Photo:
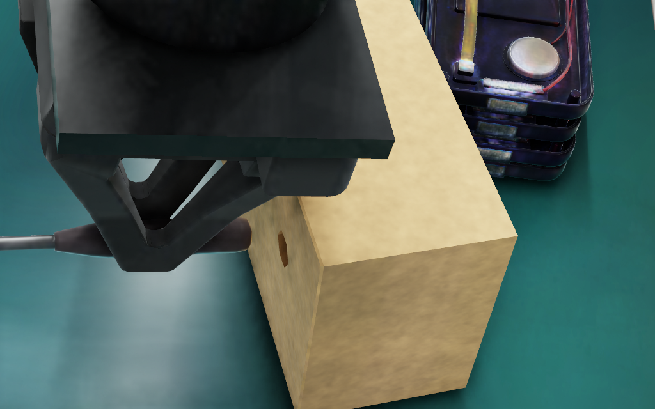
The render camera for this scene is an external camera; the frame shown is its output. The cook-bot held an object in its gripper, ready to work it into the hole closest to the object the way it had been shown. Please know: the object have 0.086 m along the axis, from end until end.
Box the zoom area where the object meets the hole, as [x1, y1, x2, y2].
[180, 140, 330, 290]
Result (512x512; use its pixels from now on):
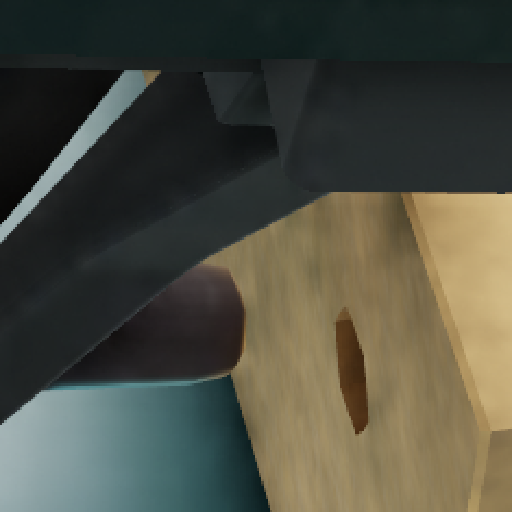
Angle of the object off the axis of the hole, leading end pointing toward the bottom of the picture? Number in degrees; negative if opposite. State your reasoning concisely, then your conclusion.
Leading end at (237, 322)
10 mm back along its center line: (116, 326)
If it were straight, that would be at (116, 340)
The difference has a component of 13.5 px toward the top of the picture
At about 12.44 px/mm, that's 13.5 / 12.44 = 1.1 mm
Its rear end leans asin(1.1 / 10) = 6° that way, so its leading end points toward the bottom of the picture
=> 6
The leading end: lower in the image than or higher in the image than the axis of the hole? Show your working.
Leading end at (237, 322), hole at (351, 371)
Gap along the axis ≈ 8.1 mm
Pushed straight in, it lands at (334, 307)
Its miss has a component of 65.6 px toward the top of the picture
Scale that way ≈ 12.33 px/mm
Offset = 65.6 / 12.33 = 5.3 mm
=> higher
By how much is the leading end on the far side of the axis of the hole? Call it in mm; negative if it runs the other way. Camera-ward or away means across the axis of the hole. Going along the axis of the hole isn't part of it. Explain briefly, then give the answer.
Leading end at (237, 322), hole at (351, 371)
Gap along the axis ≈ 8.1 mm
Pushed straight in, it lands at (334, 307)
Its miss has a component of 7.4 px further from the camera
Scale that way ≈ 2.56 px/mm
Offset = 7.4 / 2.56 = 2.9 mm
=> 2.9
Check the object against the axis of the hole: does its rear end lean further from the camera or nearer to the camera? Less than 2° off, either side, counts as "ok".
nearer
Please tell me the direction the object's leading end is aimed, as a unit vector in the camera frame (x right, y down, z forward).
[0.95, -0.03, 0.32]
